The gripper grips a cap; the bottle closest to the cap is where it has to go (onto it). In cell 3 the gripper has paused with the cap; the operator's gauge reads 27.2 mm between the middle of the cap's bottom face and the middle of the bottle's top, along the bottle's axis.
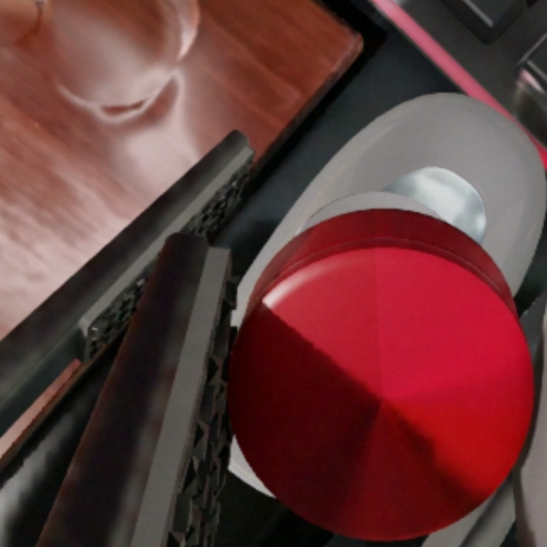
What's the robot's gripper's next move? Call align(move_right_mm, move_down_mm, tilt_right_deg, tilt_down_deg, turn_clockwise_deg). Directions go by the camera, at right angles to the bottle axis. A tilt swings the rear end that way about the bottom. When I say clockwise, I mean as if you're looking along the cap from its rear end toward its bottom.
align(-0.4, -7.4, 1, -16, 0)
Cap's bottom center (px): [383, 345]
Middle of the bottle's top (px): [377, 285]
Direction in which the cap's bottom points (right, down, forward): [-0.05, -0.27, 0.96]
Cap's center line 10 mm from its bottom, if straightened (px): [384, 347]
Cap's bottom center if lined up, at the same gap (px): [379, 277]
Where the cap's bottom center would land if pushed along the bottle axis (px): [380, 341]
